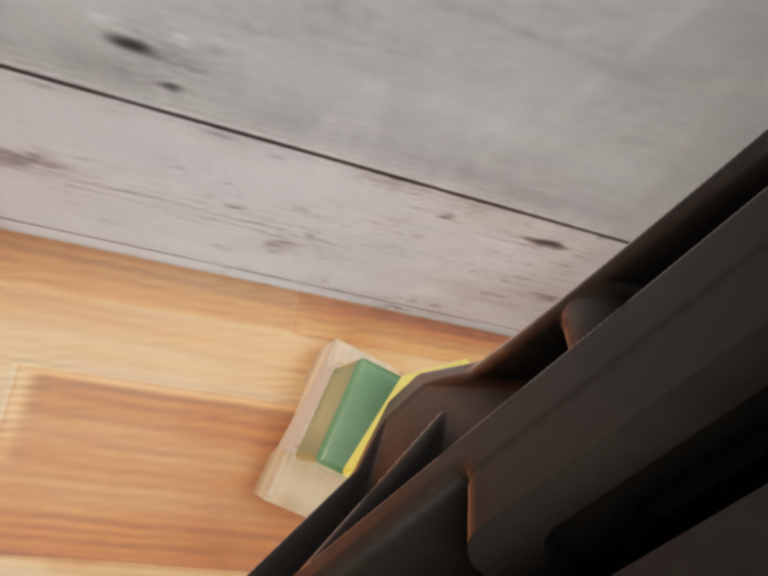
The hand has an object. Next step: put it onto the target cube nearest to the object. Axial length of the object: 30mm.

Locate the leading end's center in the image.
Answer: (415, 455)
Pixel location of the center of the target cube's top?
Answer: (386, 429)
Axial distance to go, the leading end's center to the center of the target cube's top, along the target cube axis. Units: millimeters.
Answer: 11 mm
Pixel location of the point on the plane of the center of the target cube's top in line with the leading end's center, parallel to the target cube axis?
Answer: (400, 453)
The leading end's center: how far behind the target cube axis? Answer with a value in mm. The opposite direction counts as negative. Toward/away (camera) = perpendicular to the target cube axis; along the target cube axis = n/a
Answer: 4
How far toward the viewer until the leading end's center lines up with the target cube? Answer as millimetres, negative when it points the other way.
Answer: 4
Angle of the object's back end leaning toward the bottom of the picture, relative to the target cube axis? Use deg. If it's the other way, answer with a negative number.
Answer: -3
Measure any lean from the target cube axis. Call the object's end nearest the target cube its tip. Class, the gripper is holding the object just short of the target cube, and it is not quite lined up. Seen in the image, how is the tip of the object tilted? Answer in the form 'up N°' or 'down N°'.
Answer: down 3°
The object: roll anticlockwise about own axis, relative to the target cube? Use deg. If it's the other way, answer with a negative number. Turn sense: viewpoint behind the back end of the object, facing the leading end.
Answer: -12
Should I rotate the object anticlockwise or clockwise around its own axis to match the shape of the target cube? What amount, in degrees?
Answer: 12° anticlockwise
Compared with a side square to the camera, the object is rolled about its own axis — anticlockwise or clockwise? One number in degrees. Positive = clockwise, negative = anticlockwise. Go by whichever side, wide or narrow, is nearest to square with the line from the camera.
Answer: 35
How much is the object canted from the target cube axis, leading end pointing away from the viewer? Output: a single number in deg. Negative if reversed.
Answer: -6
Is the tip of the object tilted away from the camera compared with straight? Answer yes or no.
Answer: no
